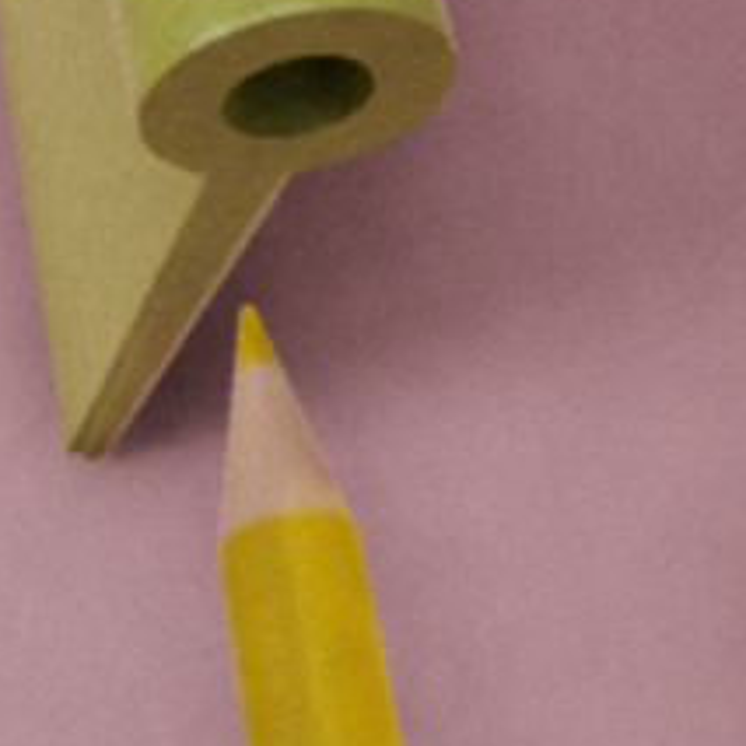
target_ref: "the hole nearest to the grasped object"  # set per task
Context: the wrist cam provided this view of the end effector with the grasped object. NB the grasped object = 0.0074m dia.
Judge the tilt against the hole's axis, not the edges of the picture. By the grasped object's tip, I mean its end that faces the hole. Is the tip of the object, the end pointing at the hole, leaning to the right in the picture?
Yes
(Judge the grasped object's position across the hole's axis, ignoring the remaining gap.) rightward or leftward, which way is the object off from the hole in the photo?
leftward
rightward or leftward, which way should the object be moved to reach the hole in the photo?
rightward
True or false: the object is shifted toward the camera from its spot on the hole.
False
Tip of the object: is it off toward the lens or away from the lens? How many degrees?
Away from the lens, 3.2°
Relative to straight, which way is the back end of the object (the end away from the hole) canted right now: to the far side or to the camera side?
Camera side
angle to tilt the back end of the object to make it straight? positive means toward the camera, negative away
-3.2°
